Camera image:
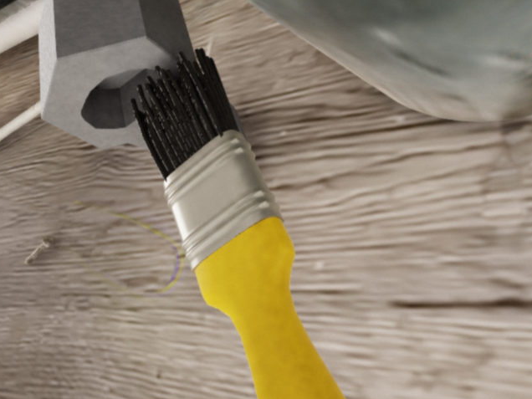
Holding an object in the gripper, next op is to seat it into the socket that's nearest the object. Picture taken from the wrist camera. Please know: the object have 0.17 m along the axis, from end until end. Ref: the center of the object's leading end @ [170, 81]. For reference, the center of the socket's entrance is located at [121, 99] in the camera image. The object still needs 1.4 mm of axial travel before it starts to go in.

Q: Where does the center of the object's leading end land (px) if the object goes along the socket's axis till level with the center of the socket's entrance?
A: [169, 78]
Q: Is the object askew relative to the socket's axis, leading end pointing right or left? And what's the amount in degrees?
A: Left, 6°
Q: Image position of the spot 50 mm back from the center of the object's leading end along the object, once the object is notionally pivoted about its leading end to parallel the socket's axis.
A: [205, 227]
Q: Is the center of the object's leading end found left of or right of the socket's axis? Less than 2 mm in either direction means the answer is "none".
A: Right
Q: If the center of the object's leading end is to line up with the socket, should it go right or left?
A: Left
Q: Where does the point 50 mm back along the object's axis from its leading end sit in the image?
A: [226, 221]
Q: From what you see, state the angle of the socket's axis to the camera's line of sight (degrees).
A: 48°
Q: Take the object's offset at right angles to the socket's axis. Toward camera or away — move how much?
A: 5.5 mm away from the camera.
